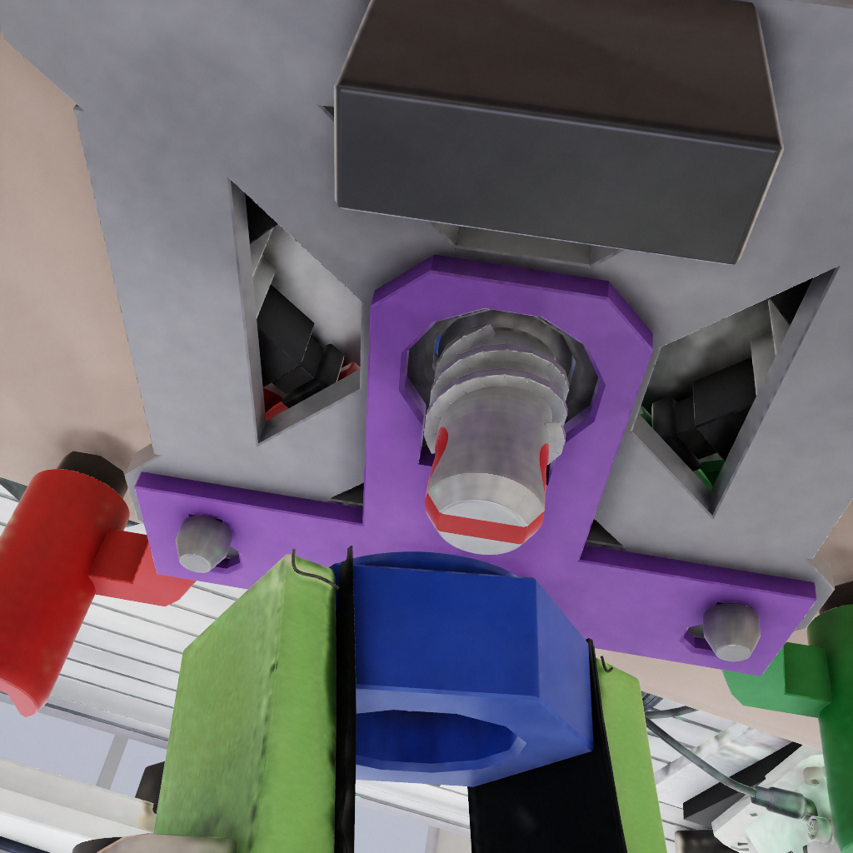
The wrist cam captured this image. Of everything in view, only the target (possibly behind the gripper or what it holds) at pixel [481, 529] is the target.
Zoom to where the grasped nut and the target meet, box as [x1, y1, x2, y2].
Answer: [90, 330, 590, 830]
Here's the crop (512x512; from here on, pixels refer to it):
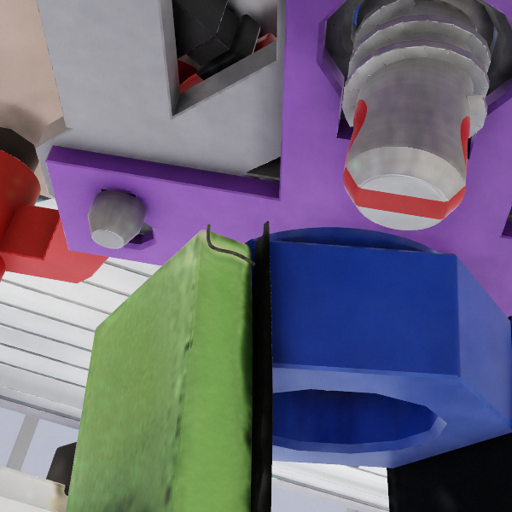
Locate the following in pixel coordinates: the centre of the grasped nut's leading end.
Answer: [338, 278]
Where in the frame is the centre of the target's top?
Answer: [401, 204]
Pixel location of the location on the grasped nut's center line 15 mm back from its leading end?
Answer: [333, 414]
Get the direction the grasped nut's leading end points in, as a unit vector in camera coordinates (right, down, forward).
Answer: [0.04, -0.83, 0.56]
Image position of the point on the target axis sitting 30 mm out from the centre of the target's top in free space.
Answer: [370, 428]
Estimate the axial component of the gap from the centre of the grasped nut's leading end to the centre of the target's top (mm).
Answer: 16.9 mm
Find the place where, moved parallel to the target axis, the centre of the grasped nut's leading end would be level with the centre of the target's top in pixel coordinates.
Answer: [359, 160]
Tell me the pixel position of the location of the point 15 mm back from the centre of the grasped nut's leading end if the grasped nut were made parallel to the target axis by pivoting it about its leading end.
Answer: [316, 405]
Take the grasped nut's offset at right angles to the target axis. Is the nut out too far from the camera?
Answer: No
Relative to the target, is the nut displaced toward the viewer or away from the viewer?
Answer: Toward the viewer
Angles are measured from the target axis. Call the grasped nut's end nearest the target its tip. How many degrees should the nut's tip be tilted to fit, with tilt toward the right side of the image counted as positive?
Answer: 6.9°
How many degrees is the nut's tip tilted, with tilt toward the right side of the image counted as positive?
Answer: -6.9°
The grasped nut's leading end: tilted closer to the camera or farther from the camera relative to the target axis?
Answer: closer
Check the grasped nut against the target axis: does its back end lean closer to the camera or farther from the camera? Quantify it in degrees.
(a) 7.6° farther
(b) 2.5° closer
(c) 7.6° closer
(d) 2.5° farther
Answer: a
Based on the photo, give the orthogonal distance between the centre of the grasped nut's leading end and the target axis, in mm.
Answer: 9.7 mm
